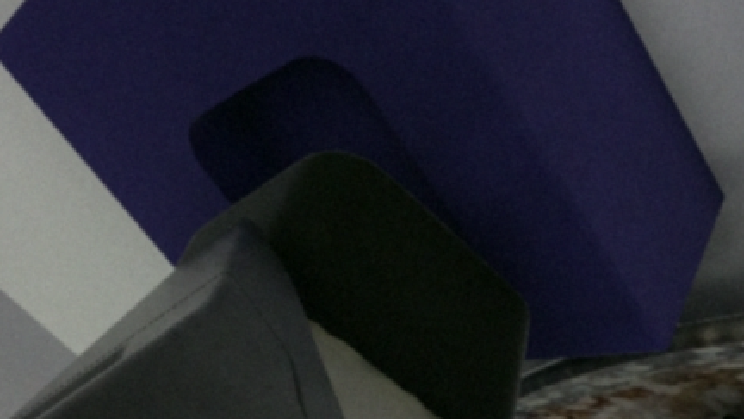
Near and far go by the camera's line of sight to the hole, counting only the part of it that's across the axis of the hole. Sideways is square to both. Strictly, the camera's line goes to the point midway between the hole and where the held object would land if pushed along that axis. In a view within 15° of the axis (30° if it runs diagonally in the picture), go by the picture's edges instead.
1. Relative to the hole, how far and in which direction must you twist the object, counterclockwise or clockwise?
Twist it 5° clockwise.
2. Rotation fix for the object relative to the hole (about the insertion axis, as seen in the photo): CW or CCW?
CW
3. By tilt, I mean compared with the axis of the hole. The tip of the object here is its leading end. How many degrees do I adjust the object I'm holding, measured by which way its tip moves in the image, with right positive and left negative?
14°
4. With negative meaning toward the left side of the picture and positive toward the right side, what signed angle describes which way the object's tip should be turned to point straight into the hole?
+14°
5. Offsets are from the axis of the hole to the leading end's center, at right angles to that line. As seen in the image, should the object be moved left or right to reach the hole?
Left
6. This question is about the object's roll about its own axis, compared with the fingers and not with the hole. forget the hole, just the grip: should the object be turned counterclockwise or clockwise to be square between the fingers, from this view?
clockwise
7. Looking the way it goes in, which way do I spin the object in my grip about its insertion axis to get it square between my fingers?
Clockwise
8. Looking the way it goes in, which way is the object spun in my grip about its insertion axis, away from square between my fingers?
Counterclockwise
